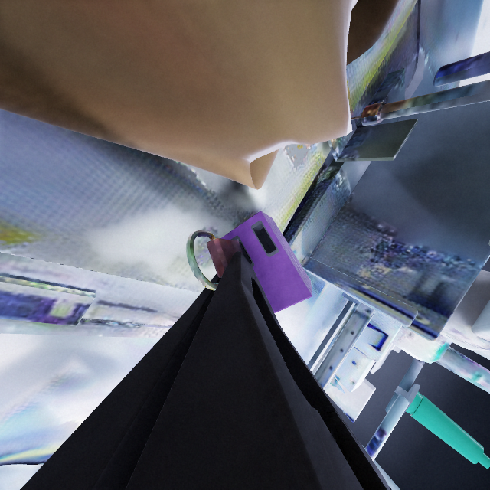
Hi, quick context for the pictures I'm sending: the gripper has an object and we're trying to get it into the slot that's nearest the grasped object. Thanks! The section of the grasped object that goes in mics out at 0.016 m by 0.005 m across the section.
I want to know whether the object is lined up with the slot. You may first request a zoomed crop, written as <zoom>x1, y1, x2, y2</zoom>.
<zoom>160, 200, 280, 320</zoom>
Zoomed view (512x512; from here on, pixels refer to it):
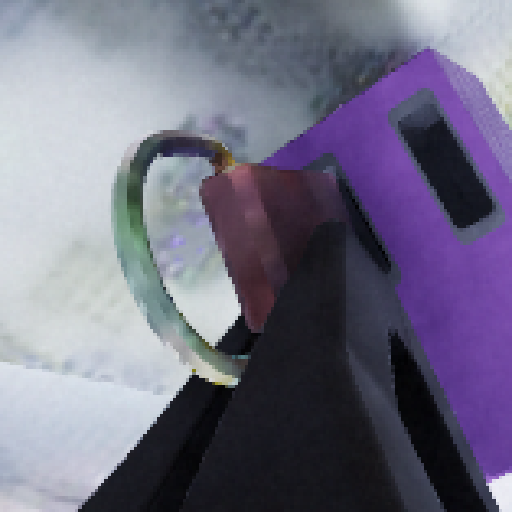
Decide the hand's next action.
Tilt the object's rear end 4° away from the camera, pivoting on its leading end. Twist it 8° counterclockwise, as seen from its rear end. Then guide it straight in.
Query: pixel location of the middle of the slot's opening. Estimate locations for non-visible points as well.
[346, 226]
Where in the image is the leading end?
[338, 231]
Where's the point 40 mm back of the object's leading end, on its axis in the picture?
[179, 258]
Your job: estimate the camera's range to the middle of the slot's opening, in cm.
9.8 cm
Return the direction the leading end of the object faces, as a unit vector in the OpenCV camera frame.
[0.29, 0.00, 0.96]
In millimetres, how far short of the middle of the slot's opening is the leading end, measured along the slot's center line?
3 mm
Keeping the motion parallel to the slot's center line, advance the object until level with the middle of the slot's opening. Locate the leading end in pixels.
[346, 230]
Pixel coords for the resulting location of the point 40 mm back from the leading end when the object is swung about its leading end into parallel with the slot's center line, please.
[155, 273]
